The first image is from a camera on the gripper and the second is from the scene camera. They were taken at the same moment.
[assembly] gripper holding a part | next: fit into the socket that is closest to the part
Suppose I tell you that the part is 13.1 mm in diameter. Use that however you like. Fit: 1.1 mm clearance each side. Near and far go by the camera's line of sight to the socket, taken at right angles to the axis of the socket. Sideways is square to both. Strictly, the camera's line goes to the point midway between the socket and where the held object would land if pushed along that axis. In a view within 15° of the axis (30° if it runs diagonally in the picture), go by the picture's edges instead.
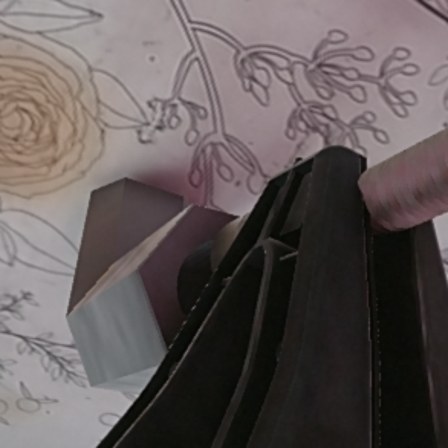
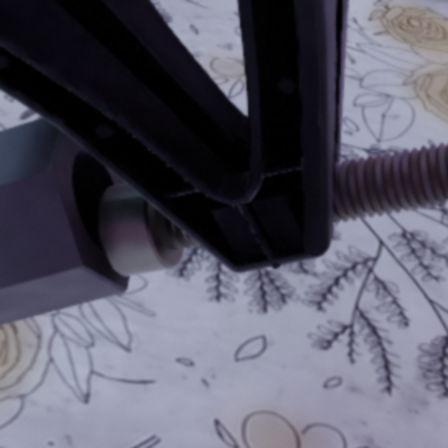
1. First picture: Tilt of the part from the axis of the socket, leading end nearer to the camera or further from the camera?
Nearer
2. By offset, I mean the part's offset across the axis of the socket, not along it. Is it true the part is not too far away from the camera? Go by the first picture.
No
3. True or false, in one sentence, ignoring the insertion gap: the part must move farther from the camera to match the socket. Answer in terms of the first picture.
False, it must not move farther from the camera.
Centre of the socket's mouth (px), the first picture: (226, 289)
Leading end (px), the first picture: (247, 263)
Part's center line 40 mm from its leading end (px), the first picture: (426, 180)
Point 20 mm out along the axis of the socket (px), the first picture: (287, 261)
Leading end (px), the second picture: (116, 231)
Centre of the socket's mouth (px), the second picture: (98, 201)
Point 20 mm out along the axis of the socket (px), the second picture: (225, 164)
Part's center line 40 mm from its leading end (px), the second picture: (383, 184)
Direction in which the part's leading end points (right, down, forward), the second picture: [-0.92, 0.18, 0.34]
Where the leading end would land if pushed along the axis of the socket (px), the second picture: (109, 233)
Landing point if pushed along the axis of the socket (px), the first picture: (244, 265)
